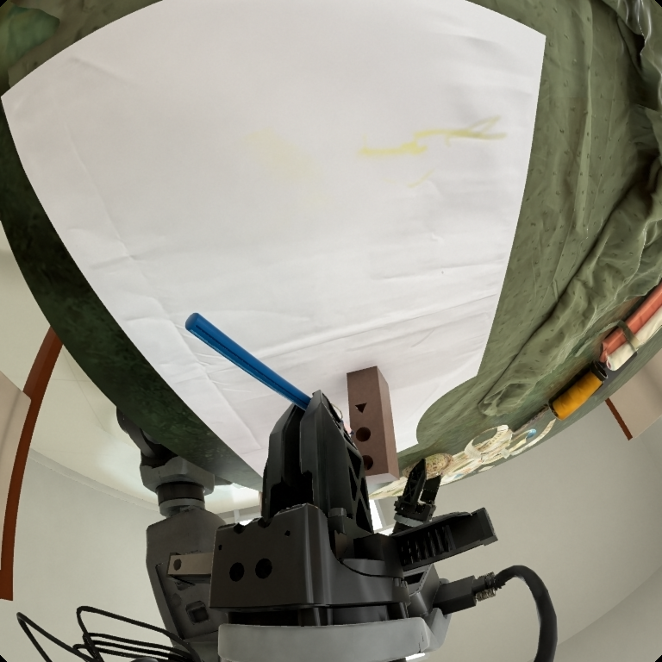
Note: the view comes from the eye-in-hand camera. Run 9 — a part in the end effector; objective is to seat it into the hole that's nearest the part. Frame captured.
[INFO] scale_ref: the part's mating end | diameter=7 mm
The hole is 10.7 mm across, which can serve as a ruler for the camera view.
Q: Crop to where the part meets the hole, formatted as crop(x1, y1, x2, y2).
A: crop(310, 380, 410, 480)
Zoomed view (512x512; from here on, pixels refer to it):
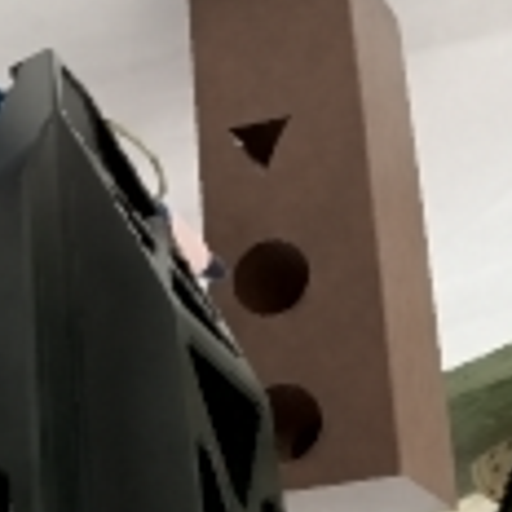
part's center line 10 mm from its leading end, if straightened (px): (192, 251)
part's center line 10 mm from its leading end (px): (186, 253)
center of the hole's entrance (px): (270, 277)
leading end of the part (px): (220, 275)
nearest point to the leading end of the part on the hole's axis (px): (235, 245)
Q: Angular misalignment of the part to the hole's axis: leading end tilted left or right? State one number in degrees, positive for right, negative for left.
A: +4
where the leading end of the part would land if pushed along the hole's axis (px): (257, 305)
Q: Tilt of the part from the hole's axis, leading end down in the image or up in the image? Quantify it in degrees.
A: 1° up
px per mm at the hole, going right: 7.3
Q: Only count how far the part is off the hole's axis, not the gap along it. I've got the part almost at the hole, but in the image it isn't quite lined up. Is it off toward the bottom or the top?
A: bottom
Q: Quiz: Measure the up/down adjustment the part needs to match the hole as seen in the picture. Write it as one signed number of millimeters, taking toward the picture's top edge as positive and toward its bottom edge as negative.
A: +3.7 mm
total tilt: 4°
